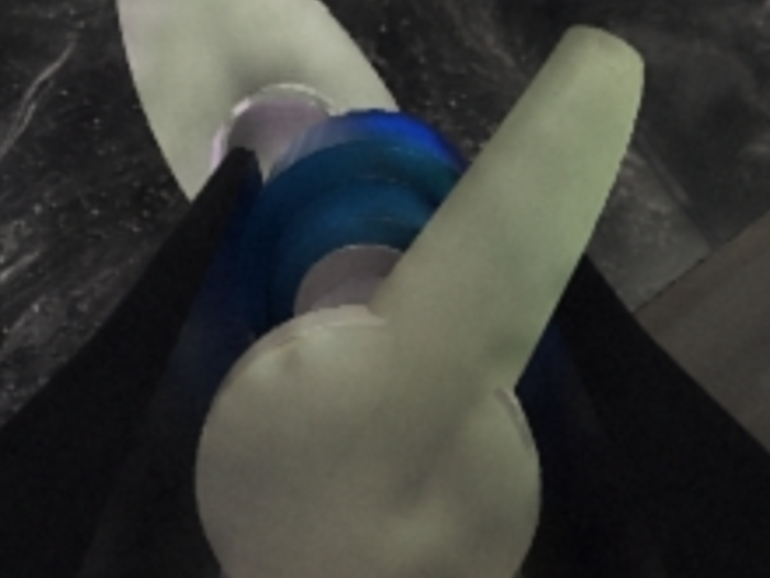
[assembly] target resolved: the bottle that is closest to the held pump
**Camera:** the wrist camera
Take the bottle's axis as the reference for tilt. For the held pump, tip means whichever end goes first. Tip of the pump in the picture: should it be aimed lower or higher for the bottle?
lower
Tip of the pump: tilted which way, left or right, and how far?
4° to the right
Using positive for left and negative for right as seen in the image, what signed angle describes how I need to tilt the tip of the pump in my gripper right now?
4°
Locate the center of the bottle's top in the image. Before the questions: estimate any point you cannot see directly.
[283, 161]
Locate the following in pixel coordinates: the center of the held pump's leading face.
[370, 216]
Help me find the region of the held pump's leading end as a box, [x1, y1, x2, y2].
[260, 108, 481, 320]
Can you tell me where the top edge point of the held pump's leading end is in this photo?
[370, 106]
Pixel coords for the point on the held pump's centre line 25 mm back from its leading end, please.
[370, 285]
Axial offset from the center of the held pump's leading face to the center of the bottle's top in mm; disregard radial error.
Unclear when looking along the axis: roughly 32 to 47 mm. A side view would settle it.
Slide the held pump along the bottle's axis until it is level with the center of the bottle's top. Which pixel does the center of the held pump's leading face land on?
[358, 170]
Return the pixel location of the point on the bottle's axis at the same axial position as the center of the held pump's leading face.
[272, 204]
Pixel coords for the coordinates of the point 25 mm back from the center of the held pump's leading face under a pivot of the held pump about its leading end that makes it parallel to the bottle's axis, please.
[386, 272]
